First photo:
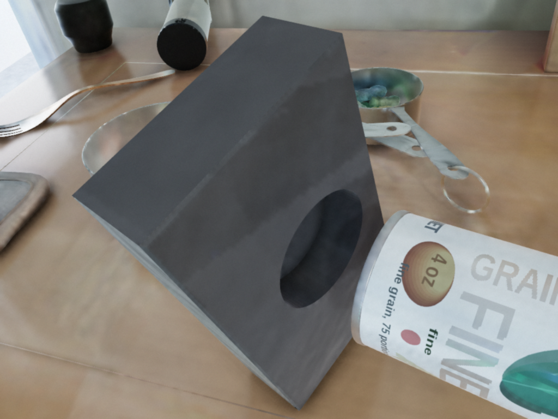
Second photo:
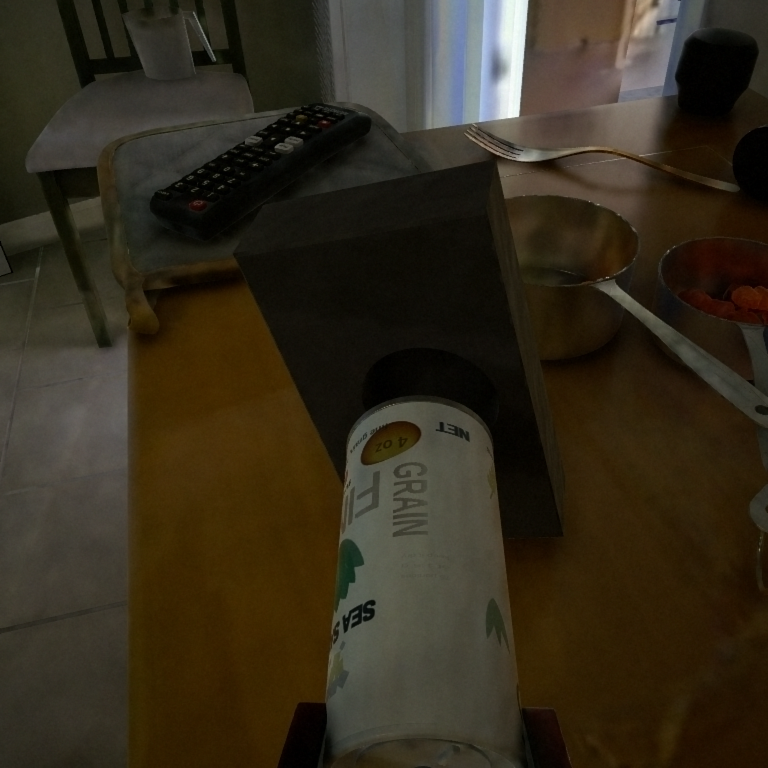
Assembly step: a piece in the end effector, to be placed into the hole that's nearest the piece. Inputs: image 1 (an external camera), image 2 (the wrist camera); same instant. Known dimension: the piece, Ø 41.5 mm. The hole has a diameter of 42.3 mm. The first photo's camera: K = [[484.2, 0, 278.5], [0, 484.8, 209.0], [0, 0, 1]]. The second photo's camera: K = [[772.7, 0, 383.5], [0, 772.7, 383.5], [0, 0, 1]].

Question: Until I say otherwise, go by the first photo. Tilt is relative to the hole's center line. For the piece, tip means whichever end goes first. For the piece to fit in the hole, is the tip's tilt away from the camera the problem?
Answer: No

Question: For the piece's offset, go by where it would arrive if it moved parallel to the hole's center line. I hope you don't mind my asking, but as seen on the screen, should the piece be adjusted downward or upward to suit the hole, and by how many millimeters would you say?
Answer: Downward, 1.4 mm

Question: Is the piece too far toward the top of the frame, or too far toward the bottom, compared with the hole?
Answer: Too far toward the top

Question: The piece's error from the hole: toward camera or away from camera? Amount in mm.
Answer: Toward camera, 1.1 mm.

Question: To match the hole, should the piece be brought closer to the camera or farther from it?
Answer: Farther

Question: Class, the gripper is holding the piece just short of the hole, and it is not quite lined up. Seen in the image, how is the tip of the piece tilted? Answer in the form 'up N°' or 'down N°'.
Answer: down 8°
